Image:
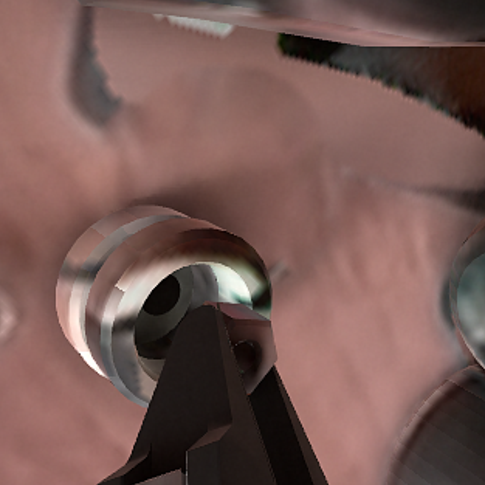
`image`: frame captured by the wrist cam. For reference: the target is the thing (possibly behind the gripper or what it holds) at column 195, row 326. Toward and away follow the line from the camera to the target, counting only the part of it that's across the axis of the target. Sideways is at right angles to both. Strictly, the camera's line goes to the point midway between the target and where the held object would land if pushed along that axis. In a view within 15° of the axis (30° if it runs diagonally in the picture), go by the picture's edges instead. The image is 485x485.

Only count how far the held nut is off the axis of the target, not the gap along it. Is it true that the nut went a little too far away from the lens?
No
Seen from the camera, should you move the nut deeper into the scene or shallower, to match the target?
Deeper
